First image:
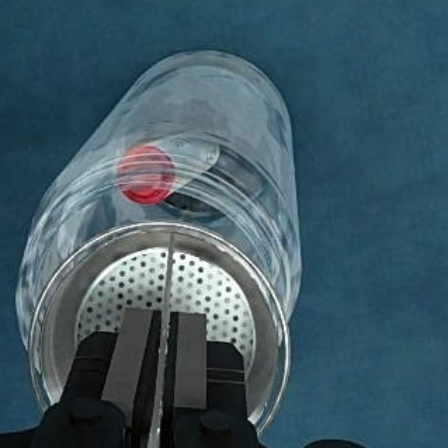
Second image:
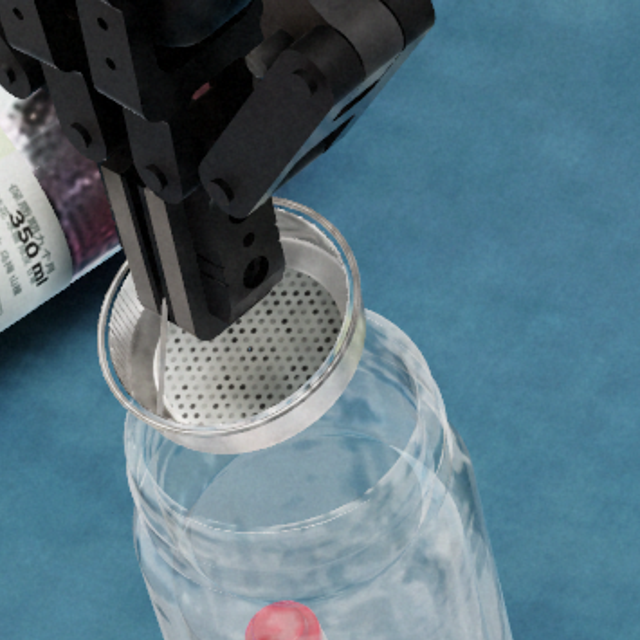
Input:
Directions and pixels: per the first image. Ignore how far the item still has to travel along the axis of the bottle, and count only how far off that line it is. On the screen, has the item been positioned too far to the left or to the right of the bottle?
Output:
It has been positioned too far to the right.
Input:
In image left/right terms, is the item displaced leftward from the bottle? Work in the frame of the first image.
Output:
No
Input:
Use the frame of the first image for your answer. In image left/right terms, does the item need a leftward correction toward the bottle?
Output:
Yes
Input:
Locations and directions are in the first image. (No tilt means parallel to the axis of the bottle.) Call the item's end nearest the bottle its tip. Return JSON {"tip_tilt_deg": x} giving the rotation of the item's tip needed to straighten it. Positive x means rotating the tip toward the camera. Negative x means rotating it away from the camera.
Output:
{"tip_tilt_deg": 12}
